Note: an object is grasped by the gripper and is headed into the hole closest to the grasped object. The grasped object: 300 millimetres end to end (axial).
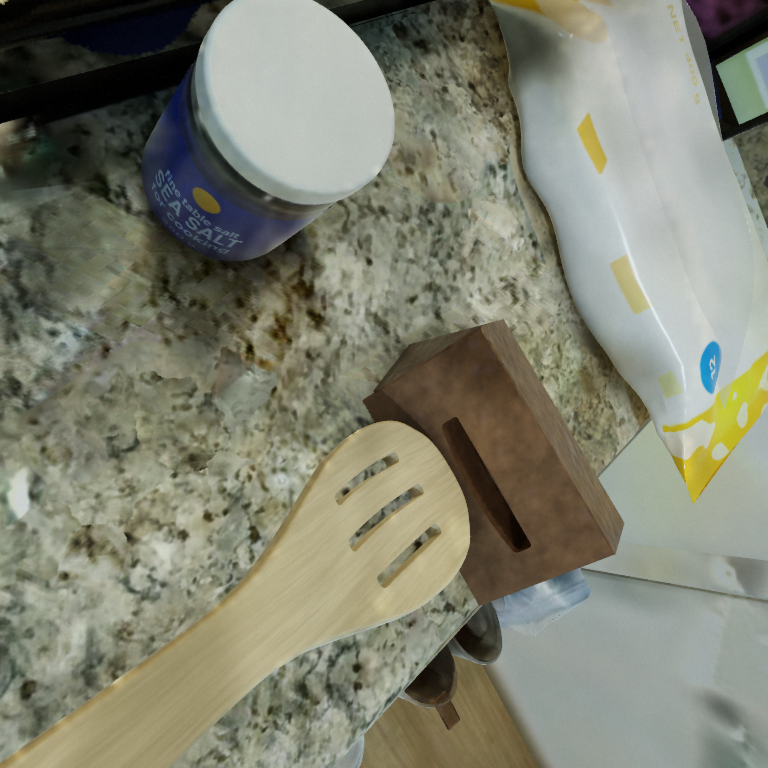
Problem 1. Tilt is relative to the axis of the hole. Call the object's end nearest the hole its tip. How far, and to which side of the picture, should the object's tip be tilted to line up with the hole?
2° to the left
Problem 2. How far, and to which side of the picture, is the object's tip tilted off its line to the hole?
2° to the right
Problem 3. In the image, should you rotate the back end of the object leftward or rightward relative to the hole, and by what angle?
Rightward, 2°
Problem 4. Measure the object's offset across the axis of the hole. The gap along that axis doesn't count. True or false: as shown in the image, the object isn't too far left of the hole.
False
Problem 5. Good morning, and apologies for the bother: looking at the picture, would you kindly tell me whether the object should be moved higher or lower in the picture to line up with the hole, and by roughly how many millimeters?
Lower, by 4.5 mm
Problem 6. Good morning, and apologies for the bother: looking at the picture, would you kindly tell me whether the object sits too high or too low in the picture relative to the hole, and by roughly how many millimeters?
Too high, by 4.5 mm
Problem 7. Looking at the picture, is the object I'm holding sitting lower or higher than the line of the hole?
higher
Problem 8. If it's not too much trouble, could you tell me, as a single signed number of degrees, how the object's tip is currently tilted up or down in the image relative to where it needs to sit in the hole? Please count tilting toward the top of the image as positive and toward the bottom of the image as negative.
+3°
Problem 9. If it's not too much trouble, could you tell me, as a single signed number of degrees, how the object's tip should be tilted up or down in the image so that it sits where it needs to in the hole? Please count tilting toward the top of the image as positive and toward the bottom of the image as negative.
-3°
